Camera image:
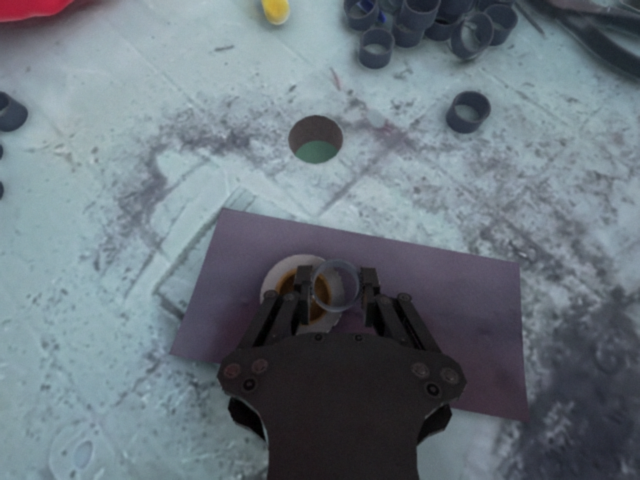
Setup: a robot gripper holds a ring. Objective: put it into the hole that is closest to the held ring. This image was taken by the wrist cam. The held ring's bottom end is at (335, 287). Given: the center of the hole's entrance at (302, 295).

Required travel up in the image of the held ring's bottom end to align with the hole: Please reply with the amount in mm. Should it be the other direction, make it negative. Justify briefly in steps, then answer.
Leading end at (335, 287), hole at (302, 295)
Gap along the axis ≈ 3.1 mm
Pushed straight in, it lands at (335, 287)
Its miss has a component of 7.9 px up in the image
Scale that way ≈ 1.61 px/mm
Offset = 7.9 / 1.61 = 4.9 mm
=> -4.9

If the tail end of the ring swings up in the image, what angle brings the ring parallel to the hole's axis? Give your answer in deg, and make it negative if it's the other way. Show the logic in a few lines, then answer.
Leading end at (335, 287)
10 mm back along its center line: (335, 284)
If it were straight, that would be at (335, 286)
The difference has a component of 1.2 px up in the image
At about 1.72 px/mm, that's 1.2 / 1.72 = 0.7 mm
Its tail end leans asin(0.7 / 10) = 4° that way, so its leading end points down in the image
=> -4
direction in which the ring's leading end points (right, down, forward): [0.01, 0.31, 0.95]
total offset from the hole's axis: 21.1 mm
